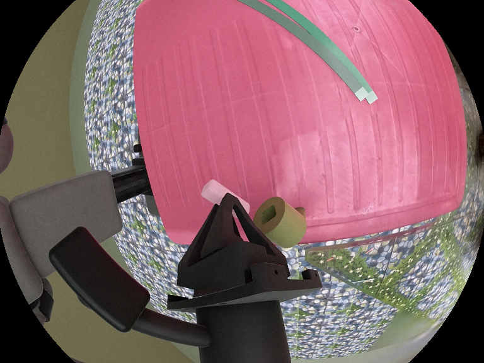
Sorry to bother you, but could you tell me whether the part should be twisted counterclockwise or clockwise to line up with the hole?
Counterclockwise
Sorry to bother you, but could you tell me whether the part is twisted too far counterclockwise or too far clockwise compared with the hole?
Clockwise
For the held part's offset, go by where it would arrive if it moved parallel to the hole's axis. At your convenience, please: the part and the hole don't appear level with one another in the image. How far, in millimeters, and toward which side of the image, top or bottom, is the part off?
Toward the bottom, 12 mm
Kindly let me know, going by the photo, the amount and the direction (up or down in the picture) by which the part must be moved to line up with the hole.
Up, 12 mm
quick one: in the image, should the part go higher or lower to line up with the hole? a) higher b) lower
a
